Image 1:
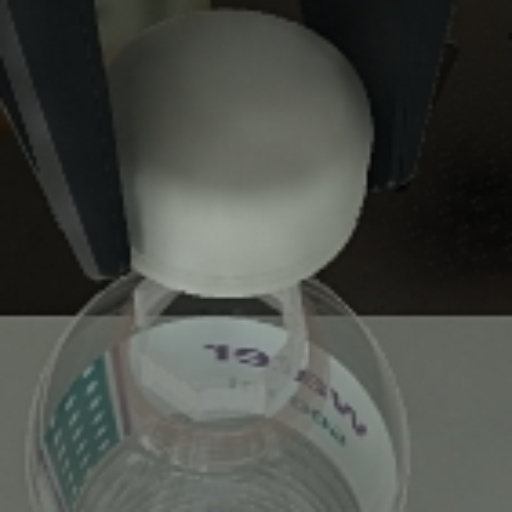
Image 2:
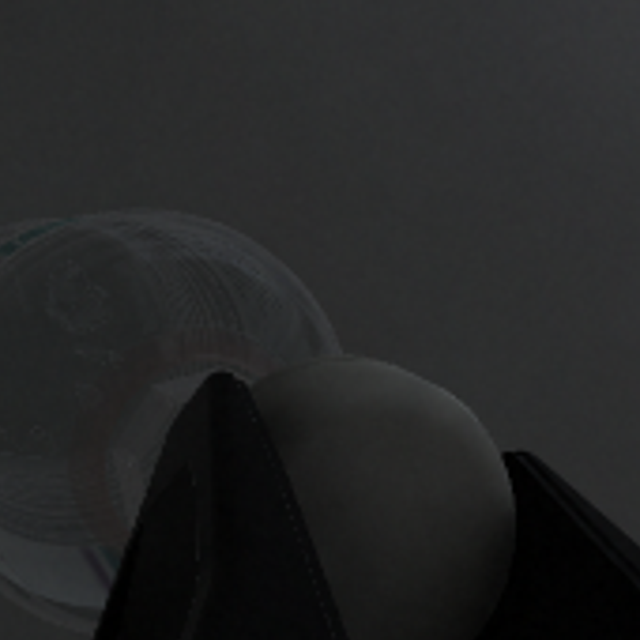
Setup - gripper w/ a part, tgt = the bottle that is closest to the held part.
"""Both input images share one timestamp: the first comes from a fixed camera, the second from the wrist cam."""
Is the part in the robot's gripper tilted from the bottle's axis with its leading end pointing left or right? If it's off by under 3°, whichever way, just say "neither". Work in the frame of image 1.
neither
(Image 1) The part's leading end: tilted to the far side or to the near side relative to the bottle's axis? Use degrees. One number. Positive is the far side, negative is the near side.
-2
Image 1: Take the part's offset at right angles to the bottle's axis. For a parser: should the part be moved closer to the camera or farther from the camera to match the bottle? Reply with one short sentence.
It should be moved farther from the camera.
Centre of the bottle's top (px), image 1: [218, 311]
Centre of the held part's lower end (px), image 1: [226, 180]
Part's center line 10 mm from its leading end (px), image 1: [230, 117]
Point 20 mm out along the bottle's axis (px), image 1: [220, 224]
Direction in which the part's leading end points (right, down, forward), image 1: [-0.22, 0.51, 0.83]
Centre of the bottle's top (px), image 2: [224, 474]
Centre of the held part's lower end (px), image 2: [333, 506]
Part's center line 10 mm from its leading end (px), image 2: [369, 532]
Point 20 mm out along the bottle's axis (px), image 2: [273, 509]
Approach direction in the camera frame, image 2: [-0.37, 0.06, 0.93]
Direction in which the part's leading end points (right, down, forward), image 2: [-0.34, 0.05, 0.94]
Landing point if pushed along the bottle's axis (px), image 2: [239, 448]
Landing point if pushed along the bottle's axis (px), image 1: [221, 334]
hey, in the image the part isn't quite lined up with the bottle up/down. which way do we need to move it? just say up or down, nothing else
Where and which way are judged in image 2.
down
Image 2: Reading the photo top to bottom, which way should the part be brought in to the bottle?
Toward the bottom
